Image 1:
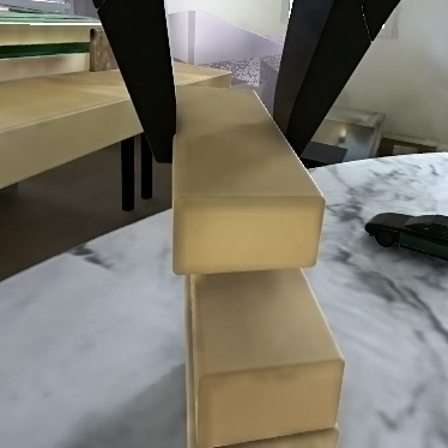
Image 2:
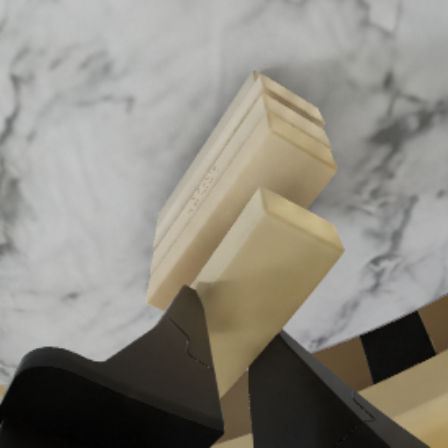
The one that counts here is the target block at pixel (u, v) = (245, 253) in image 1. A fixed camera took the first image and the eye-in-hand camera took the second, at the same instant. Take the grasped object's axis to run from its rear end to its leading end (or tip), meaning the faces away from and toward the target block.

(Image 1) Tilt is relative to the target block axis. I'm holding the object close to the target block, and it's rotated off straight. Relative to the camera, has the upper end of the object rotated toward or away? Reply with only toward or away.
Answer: toward
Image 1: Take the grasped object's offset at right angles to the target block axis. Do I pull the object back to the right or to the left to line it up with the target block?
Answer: right
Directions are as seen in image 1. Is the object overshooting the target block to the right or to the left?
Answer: left
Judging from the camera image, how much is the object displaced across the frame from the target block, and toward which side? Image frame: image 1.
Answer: 5.6 mm toward the left
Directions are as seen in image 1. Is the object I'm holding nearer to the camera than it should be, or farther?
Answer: It's farther than it should be.
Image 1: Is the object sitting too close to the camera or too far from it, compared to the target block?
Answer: Too far
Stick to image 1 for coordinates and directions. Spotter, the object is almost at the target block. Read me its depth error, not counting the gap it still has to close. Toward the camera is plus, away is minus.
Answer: -11.4 mm
